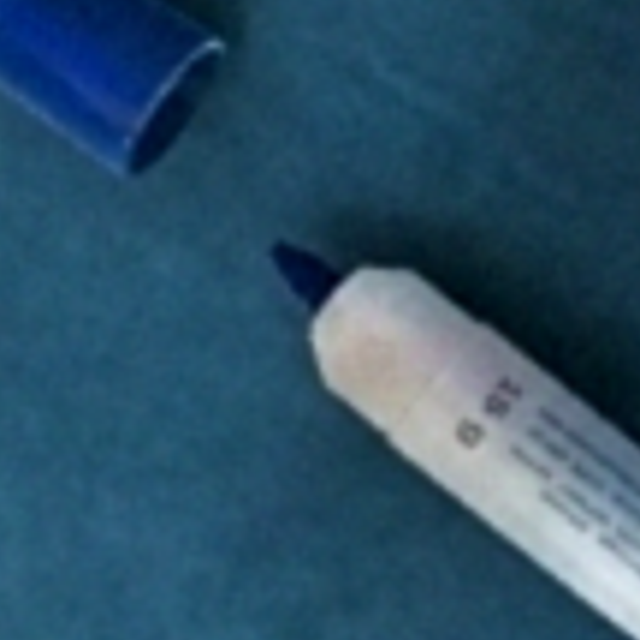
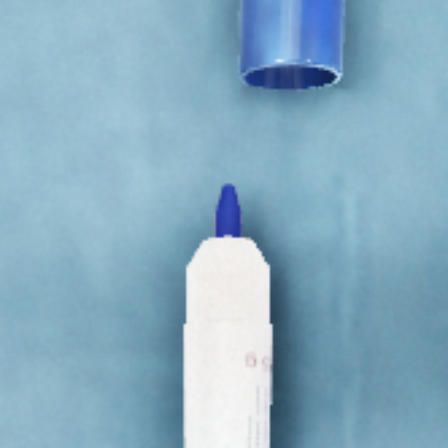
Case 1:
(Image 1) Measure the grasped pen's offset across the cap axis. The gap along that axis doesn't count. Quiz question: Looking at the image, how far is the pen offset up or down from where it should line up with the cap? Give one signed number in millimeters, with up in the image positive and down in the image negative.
-5 mm
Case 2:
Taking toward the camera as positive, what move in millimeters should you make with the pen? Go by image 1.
8 mm
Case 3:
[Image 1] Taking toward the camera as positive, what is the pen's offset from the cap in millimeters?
-8 mm
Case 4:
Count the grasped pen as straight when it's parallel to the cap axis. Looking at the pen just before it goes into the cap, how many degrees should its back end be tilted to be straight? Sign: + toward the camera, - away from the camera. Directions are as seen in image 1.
-5°
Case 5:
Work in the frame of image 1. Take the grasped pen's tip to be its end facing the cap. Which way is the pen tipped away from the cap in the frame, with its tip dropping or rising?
rising
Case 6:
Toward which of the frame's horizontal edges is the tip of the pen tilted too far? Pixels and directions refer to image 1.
Toward the top edge
